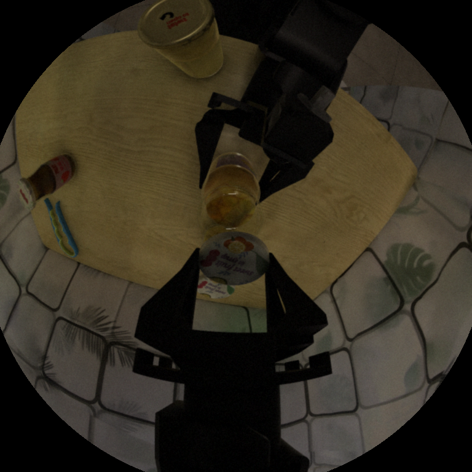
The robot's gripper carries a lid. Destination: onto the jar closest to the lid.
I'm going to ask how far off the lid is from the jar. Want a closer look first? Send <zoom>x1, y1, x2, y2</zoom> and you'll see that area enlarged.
<zoom>110, 170, 280, 340</zoom>
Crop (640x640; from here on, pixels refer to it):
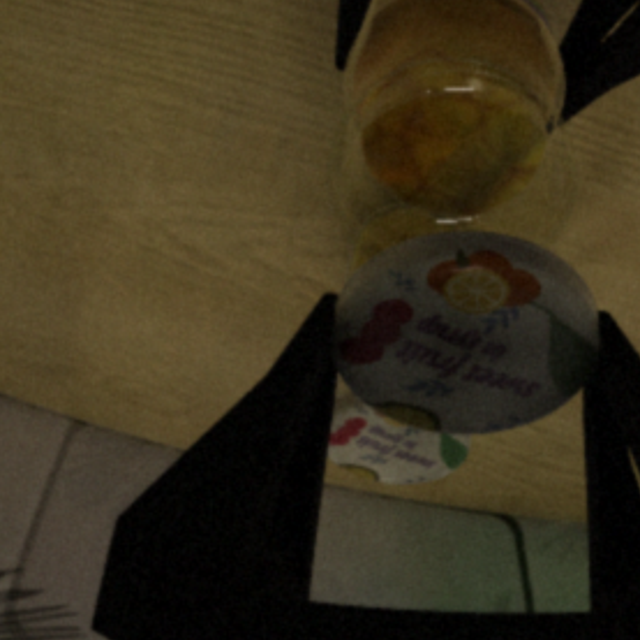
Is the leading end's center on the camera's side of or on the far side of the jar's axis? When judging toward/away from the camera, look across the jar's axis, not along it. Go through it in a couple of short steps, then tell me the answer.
Leading end at [465, 333], jar at [451, 198]
Gap along the axis ≈ 13.9 mm
Pushed straight on, it lands at [465, 290]
Its miss has a component of 92.4 px away from the camera
Scale that way ≈ 3.43 px/mm
Offset = 92.4 / 3.43 = 26.9 mm
=> far side
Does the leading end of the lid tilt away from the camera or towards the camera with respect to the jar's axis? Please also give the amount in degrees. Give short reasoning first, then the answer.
If it were straight, the lid would be seen about 47° from end-on
It's seen about 47° from end-on
Its rear end leans 47 - 47 = 0°
=> 0°
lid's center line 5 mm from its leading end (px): [465, 350]
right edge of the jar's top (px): [577, 199]
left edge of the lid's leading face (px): [334, 331]
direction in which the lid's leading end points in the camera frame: [-0.01, -0.64, 0.77]
